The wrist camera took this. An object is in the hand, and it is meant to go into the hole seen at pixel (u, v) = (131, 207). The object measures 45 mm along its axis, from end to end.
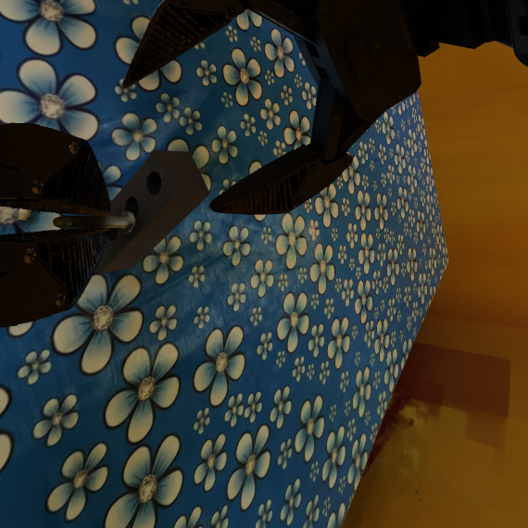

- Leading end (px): (129, 221)
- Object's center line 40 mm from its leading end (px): (65, 221)
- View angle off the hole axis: 56.4°
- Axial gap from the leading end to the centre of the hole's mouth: 0.0066 m
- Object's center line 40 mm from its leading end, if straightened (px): (53, 230)
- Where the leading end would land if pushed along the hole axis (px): (140, 220)
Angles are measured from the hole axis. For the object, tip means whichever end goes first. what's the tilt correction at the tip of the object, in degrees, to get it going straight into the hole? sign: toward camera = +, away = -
+13.8°
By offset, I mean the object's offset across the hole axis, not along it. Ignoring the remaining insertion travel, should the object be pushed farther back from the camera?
Yes.
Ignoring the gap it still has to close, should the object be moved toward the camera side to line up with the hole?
No
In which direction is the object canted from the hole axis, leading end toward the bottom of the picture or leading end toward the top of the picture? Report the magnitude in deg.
Down, 4.8°
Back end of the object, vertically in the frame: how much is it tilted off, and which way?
4.8°, up
